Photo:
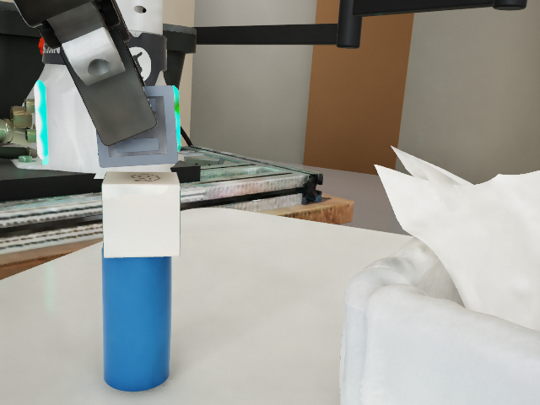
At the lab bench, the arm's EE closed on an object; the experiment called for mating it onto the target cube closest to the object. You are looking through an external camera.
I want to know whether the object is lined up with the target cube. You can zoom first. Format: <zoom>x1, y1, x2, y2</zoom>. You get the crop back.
<zoom>60, 100, 220, 260</zoom>
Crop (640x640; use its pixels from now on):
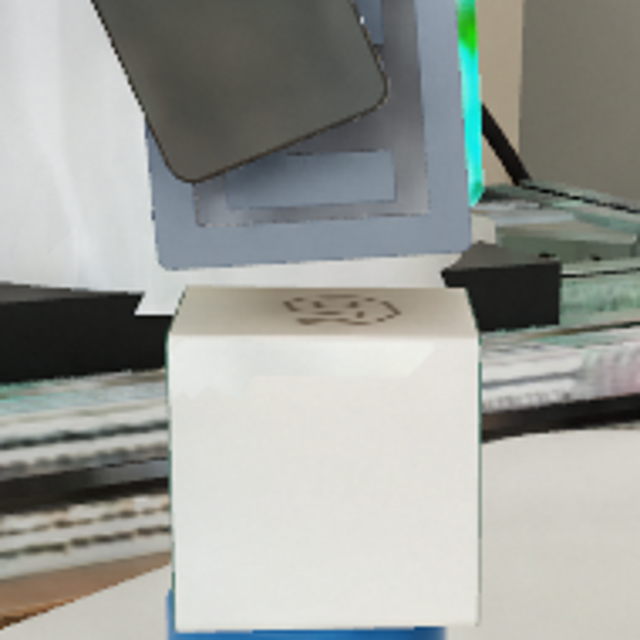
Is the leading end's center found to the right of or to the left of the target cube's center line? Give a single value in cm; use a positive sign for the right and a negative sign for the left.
-0.06
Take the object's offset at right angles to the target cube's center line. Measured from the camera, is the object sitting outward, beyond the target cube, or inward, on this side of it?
Outward
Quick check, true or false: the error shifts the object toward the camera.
False
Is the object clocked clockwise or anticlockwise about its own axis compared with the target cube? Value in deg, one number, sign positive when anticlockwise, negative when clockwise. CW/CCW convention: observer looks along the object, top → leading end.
-0.6
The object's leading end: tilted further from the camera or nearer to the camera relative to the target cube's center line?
Nearer
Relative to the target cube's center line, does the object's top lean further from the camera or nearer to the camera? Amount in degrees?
Further, 4.3 degrees
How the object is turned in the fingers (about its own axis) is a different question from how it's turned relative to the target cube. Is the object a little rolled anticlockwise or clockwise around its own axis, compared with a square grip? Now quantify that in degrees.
Anticlockwise, 2.1 degrees
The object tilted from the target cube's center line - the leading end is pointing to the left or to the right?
Right
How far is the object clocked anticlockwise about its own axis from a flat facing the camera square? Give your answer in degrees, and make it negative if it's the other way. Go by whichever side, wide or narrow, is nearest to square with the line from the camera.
-1.8
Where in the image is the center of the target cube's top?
[326, 308]
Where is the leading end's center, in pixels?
[321, 248]
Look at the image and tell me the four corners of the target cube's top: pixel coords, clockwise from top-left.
[184, 280], [467, 286], [483, 338], [162, 333]
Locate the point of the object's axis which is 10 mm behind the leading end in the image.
[314, 152]
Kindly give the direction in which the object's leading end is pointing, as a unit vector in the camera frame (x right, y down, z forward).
[0.04, 0.99, 0.17]
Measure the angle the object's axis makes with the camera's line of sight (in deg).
85.4 degrees
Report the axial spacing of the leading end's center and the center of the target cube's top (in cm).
0.56 cm
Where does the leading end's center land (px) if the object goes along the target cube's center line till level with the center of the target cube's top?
[321, 302]
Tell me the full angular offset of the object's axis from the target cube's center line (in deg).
6.6 degrees
